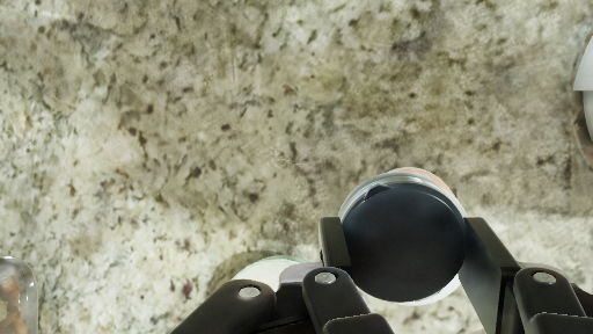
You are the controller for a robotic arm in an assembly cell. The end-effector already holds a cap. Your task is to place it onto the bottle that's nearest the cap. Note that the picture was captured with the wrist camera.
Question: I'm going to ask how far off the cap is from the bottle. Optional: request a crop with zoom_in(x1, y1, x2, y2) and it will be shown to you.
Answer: zoom_in(210, 30, 510, 330)
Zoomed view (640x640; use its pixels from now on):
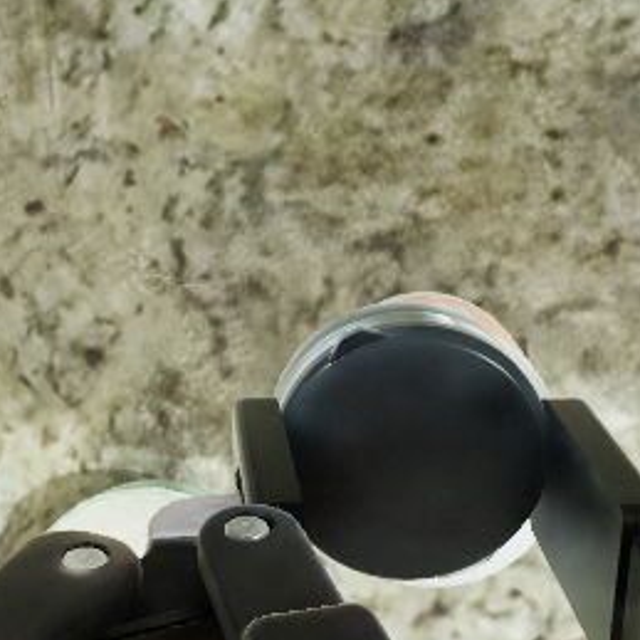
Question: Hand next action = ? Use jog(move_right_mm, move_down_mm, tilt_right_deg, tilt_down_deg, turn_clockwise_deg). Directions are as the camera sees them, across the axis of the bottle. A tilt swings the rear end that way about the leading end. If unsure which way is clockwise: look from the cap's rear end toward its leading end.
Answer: jog(4.4, 12.2, -10, -12, 0)
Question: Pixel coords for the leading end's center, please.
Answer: (397, 423)
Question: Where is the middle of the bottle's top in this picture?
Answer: (425, 485)
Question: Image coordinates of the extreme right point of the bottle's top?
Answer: (526, 490)
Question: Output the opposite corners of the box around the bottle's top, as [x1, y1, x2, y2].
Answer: [329, 391, 524, 578]
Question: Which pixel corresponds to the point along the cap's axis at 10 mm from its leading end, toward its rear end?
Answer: (408, 450)
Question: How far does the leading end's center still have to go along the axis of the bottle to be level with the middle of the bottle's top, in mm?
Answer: Unclear when looking along the axis: about 0 to 18 mm. A look from the side would settle it.
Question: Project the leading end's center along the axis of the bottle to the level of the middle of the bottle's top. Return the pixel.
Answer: (399, 411)
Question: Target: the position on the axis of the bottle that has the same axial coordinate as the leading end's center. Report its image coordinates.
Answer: (425, 502)
